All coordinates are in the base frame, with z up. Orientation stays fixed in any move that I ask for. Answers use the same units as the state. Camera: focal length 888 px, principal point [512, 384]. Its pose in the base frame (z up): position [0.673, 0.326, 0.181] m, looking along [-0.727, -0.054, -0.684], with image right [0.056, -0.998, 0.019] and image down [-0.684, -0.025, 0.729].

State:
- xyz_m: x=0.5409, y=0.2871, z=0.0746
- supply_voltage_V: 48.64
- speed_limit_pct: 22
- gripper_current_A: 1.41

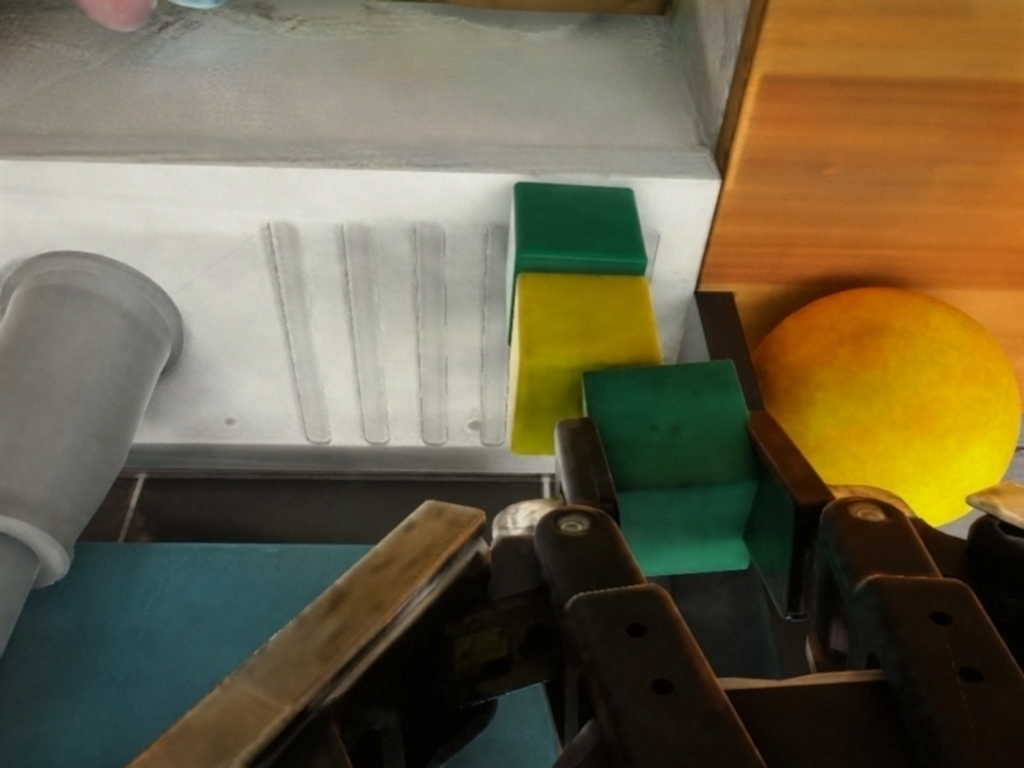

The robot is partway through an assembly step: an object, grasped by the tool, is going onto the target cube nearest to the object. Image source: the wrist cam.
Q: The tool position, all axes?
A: x=0.5409, y=0.2871, z=0.0746
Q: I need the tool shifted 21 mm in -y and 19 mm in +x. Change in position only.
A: x=0.0190, y=-0.0210, z=0.0000
